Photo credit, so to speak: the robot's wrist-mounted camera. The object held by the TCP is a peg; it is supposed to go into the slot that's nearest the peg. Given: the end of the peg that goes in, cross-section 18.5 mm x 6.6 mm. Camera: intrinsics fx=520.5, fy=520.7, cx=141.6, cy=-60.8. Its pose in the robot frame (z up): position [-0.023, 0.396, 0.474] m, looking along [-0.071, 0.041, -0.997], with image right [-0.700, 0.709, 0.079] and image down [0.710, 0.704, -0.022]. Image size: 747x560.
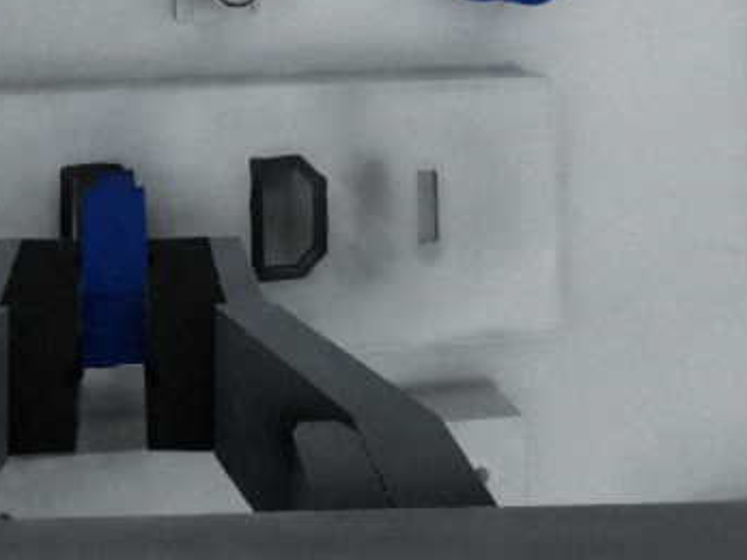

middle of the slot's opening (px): [92, 229]
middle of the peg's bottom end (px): [117, 220]
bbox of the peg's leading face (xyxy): [97, 168, 136, 271]
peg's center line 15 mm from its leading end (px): [116, 273]
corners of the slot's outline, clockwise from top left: [71, 177], [112, 175], [113, 282], [72, 284]
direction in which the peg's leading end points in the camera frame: [-0.04, 0.00, 1.00]
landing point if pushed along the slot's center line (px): [116, 216]
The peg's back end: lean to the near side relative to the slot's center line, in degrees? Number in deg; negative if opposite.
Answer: -1
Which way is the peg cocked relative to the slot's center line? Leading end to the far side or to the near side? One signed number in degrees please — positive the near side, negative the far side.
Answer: +1
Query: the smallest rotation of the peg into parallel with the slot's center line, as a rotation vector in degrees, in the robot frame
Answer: [-1, -2, 0]
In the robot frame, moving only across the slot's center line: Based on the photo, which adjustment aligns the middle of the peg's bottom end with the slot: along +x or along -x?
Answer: +x
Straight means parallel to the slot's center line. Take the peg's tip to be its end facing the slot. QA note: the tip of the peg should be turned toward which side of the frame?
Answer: Left
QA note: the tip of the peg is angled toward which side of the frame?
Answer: Right
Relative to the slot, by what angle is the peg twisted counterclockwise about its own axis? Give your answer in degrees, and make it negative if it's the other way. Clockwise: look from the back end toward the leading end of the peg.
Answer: 0
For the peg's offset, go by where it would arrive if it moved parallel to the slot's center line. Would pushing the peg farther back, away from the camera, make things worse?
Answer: No
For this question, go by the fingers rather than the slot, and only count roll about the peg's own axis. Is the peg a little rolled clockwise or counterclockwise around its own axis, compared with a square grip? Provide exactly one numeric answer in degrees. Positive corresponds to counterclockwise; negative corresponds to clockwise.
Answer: +2
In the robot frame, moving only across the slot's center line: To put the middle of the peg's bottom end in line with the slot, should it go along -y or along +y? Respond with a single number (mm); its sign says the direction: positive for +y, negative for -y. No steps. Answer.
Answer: -1.6
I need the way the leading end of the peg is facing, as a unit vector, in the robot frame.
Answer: [-0.04, 0.01, -1.00]
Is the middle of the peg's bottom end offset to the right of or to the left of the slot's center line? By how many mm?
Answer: right, 4.4 mm
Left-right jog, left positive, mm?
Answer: 4.4 mm
